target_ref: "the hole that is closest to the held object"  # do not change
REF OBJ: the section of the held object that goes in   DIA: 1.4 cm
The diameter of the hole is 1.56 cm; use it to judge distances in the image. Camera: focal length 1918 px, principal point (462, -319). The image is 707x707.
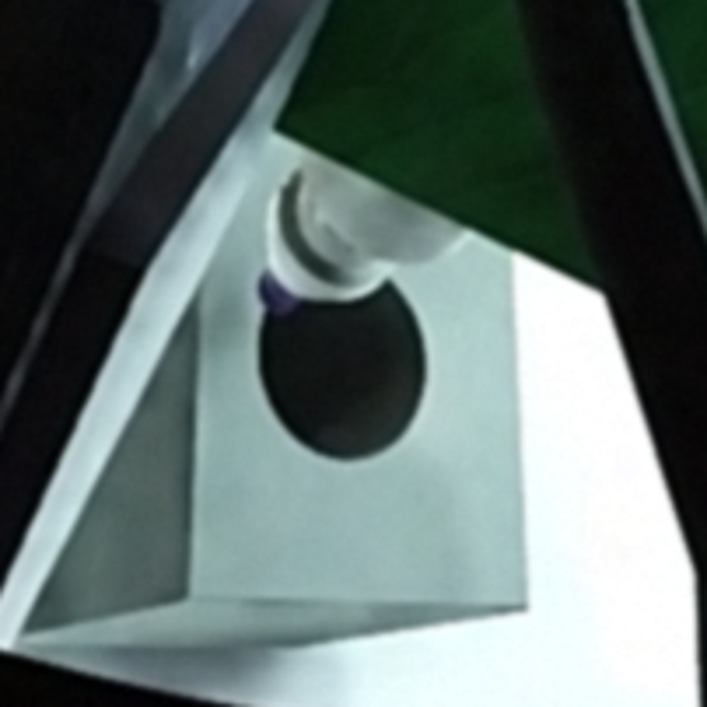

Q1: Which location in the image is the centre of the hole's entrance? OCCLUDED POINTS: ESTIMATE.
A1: (344, 356)
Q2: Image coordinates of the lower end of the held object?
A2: (272, 297)
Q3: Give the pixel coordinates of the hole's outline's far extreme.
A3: (419, 325)
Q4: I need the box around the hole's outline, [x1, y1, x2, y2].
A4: [258, 257, 426, 460]
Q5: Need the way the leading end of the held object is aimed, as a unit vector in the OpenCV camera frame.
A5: [-0.42, 0.60, 0.68]
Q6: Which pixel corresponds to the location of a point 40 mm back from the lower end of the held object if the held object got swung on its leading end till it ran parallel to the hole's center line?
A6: (581, 165)
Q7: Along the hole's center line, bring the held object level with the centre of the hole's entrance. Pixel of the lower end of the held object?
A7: (253, 305)
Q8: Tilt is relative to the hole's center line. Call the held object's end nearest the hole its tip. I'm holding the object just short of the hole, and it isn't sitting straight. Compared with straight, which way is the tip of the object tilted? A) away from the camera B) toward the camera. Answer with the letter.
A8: A
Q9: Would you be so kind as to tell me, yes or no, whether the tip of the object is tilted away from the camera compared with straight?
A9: Yes
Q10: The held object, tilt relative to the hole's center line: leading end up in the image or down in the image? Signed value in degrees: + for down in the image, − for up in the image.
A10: 12
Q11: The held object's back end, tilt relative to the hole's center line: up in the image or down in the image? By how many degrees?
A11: up, 12 degrees
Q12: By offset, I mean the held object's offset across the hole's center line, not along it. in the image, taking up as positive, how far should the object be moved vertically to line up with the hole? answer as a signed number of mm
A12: -6.2 mm
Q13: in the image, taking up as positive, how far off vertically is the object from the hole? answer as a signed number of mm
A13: +6.2 mm
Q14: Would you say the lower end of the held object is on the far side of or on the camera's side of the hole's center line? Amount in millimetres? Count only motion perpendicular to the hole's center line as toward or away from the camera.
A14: camera's side, 6.4 mm
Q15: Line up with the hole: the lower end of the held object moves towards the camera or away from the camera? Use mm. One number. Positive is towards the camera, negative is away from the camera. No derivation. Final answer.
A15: -6.4
